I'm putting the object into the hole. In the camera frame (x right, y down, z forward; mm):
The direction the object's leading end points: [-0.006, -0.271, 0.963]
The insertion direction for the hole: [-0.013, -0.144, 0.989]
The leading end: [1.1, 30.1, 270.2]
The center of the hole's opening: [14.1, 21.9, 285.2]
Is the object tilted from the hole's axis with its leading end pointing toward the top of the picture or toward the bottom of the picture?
up
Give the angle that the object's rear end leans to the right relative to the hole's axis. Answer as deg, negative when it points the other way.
0
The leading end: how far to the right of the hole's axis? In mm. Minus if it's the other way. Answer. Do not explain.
-13
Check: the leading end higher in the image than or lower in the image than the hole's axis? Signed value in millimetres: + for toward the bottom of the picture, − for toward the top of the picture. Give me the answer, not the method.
6
